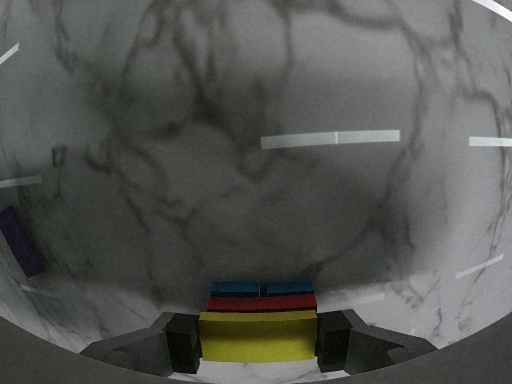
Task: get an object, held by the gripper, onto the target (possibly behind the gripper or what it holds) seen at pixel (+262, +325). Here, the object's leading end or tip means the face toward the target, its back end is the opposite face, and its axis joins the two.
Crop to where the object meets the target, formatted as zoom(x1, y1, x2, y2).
zoom(150, 154, 380, 384)
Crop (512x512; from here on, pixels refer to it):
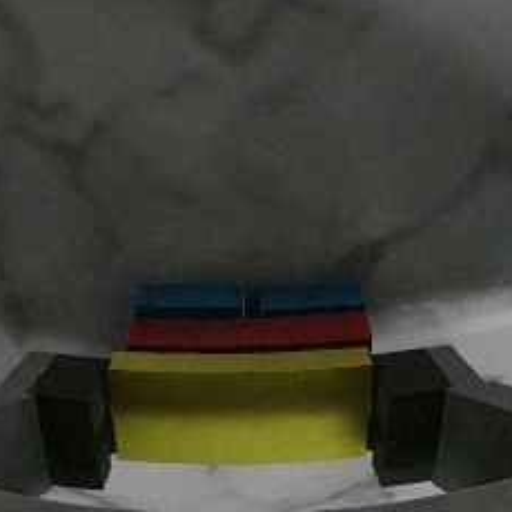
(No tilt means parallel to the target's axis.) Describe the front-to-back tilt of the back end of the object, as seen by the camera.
Leaning toward the camera
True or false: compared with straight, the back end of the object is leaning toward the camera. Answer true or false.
true
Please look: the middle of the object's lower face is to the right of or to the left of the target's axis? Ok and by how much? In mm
Left, 2 mm
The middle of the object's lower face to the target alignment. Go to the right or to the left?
Right
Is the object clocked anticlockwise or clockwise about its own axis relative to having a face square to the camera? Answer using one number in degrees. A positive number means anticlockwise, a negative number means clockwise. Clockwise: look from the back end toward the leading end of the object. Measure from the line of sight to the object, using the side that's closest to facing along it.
1.1
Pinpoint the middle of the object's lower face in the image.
(241, 400)
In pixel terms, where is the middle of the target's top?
(250, 381)
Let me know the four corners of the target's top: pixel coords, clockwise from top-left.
(123, 343), (376, 336), (364, 405), (139, 412)
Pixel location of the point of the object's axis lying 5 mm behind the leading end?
(241, 415)
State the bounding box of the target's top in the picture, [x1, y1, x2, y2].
[123, 336, 376, 412]
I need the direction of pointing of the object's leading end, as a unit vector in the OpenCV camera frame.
[0.01, 0.03, 1.00]
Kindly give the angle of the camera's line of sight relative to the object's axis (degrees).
32.0°
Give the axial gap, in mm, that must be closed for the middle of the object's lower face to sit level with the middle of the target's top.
5 mm
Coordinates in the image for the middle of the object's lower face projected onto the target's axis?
(251, 402)
